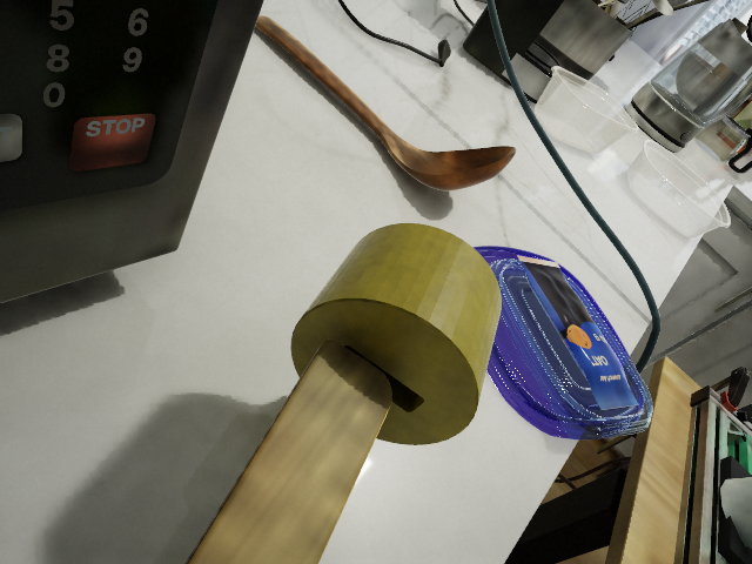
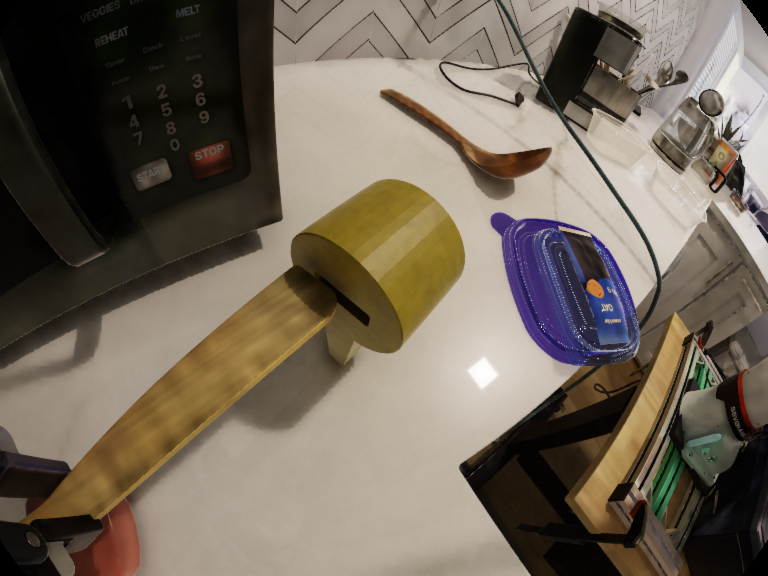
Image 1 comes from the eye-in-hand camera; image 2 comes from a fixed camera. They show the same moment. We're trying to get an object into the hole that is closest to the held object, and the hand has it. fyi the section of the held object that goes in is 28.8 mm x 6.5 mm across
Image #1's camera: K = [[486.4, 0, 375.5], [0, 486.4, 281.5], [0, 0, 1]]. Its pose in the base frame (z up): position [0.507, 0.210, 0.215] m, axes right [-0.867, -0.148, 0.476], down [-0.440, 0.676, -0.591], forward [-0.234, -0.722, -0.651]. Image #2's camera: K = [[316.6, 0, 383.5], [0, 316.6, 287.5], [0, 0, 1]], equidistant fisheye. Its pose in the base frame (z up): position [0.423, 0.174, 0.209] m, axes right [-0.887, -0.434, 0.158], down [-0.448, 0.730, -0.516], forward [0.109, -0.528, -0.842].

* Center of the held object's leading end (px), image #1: [362, 363]
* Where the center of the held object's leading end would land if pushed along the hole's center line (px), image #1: [365, 357]
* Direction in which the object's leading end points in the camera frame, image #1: [0.34, -0.51, 0.79]
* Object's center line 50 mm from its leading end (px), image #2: [230, 358]
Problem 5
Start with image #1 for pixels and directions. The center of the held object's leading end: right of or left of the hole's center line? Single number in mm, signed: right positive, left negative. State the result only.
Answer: -7
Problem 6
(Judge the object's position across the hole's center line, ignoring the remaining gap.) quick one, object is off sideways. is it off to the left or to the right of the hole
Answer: to the left
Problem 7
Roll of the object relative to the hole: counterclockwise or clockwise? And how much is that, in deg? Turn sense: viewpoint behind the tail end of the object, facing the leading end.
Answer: Clockwise, 0.9°
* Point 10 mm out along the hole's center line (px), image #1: [368, 401]
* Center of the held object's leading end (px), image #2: [322, 284]
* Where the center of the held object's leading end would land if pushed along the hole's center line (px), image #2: [327, 280]
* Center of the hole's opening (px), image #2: [340, 298]
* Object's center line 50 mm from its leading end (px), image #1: [288, 493]
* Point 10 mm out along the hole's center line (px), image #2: [324, 313]
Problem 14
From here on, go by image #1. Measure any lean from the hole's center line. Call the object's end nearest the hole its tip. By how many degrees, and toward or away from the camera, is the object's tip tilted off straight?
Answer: 3.0 degrees, away from the camera.
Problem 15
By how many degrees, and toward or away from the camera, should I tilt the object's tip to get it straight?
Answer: 3.0 degrees, toward the camera.
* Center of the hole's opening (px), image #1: [378, 379]
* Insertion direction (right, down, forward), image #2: [0.63, -0.61, 0.49]
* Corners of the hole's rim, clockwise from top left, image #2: [314, 269], [370, 317], [367, 327], [314, 282]
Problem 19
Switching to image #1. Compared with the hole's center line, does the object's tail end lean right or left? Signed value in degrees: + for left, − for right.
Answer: 1.1
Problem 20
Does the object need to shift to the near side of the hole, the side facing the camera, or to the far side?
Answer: far
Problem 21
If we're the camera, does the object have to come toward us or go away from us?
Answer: away from us
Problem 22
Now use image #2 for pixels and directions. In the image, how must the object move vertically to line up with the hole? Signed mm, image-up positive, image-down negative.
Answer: -10 mm
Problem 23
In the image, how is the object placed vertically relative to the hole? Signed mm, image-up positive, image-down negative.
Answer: +10 mm
